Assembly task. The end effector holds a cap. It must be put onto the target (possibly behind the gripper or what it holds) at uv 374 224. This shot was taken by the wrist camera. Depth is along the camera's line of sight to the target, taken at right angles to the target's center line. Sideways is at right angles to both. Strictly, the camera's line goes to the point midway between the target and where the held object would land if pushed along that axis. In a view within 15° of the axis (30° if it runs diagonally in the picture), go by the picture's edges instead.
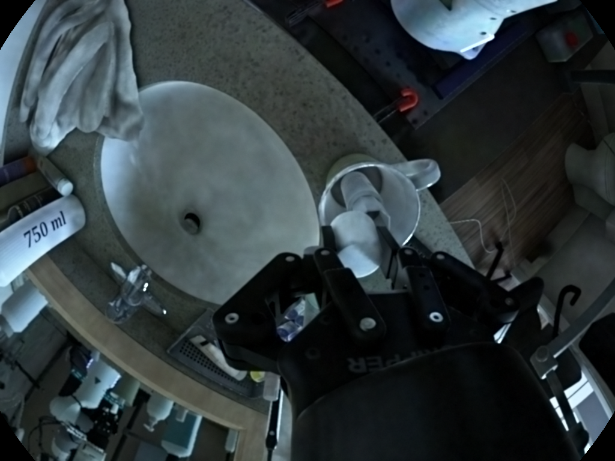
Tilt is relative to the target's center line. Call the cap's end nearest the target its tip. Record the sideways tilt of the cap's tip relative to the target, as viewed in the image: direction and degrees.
Right, 3°
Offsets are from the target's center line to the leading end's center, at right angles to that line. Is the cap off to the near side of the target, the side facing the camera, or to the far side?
near
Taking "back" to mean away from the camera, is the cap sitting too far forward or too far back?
too far forward
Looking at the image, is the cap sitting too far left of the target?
Yes
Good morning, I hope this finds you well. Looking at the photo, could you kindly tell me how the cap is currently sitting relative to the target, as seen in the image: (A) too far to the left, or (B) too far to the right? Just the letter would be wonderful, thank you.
A
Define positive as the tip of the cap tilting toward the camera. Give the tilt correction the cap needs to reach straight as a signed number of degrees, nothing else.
-9
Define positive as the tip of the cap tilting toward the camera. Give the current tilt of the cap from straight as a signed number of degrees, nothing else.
9
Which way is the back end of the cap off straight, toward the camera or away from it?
Away from the camera, by 9°.
